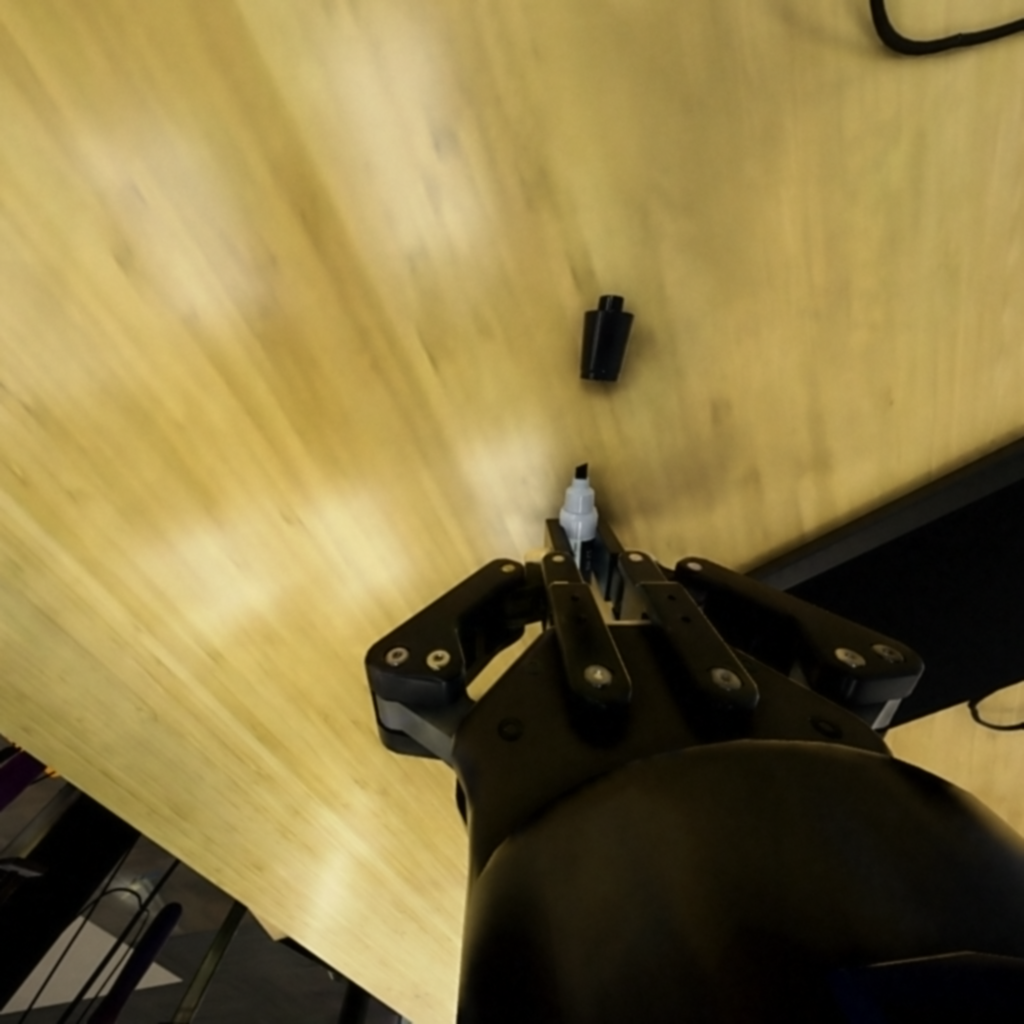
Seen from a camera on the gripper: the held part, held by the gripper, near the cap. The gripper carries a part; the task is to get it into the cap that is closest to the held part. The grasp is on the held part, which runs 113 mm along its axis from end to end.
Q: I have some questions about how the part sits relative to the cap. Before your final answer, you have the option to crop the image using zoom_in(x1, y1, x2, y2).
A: zoom_in(490, 340, 730, 580)
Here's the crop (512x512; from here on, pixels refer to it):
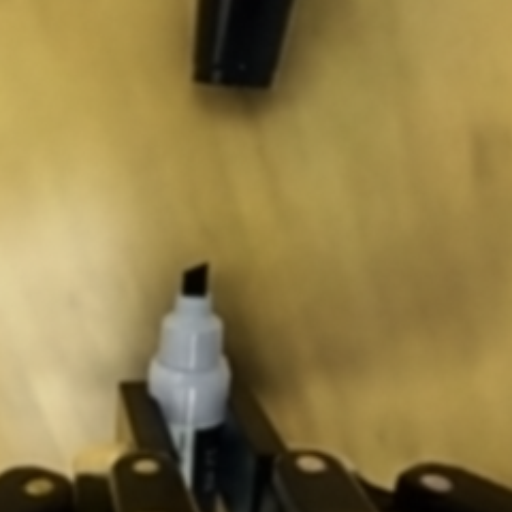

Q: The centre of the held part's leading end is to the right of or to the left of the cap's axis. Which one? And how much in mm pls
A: Left, 0.4 mm

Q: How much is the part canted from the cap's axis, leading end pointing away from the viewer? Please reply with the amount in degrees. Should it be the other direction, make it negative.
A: -1

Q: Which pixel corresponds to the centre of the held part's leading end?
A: (200, 261)

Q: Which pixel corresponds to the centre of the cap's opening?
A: (231, 85)

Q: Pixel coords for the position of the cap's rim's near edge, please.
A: (231, 87)

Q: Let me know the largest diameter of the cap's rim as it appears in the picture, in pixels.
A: 72 px

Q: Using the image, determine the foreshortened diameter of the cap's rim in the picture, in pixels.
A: 2 px

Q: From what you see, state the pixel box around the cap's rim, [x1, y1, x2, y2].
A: [195, 82, 267, 89]

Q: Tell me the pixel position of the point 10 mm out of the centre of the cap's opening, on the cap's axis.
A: (222, 142)

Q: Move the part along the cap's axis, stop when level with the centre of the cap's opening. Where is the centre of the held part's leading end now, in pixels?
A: (229, 86)
